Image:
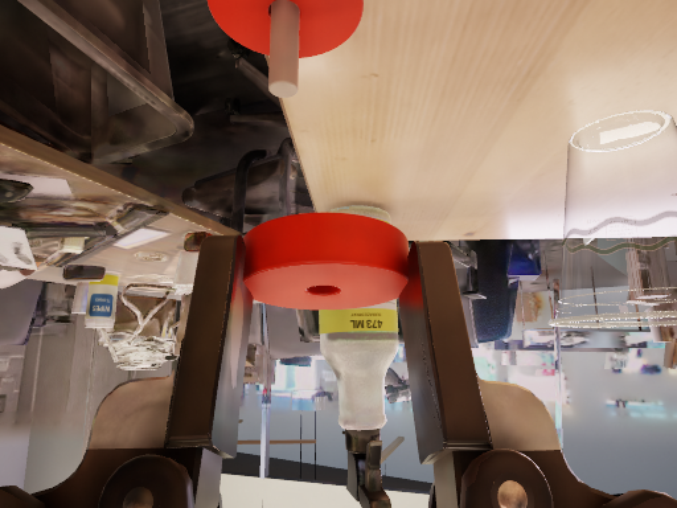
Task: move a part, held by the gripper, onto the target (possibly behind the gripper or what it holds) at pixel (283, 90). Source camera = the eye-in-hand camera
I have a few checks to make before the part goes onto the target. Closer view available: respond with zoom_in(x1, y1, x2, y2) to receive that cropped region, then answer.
zoom_in(160, 20, 470, 330)
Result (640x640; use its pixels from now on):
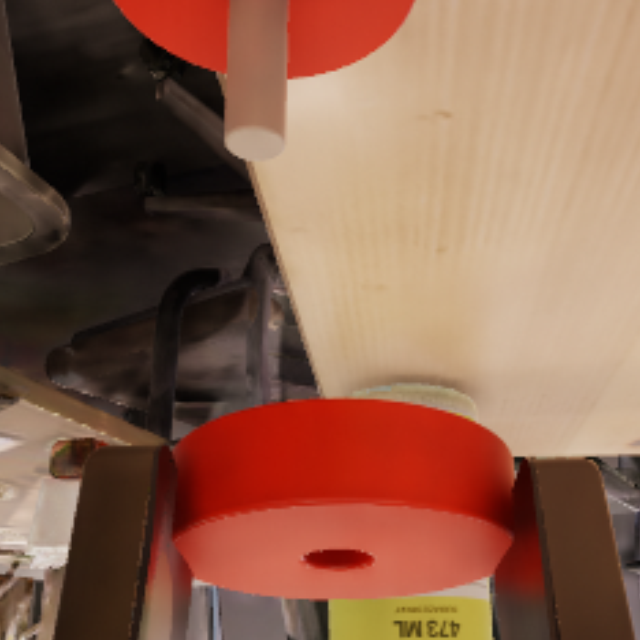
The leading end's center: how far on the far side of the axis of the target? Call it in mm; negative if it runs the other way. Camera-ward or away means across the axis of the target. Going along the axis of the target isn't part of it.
+4.0
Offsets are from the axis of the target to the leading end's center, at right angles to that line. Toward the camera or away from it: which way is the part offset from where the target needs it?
Away
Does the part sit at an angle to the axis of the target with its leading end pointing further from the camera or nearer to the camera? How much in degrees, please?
8 degrees further
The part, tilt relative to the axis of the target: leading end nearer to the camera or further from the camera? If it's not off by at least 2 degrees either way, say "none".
further
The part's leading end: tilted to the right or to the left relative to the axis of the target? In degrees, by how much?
0 degrees
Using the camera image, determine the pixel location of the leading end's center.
[342, 469]
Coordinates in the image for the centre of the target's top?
[255, 146]
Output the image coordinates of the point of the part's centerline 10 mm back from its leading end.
[342, 558]
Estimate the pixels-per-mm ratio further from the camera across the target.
5.1
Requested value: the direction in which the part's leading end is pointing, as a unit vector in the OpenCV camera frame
[-0.02, -0.94, 0.35]
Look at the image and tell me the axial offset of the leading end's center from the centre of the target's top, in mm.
35.9
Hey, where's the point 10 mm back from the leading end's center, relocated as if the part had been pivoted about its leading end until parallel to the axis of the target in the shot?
[342, 561]
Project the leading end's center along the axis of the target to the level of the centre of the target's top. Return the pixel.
[342, 169]
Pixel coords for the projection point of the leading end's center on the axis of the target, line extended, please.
[248, 459]
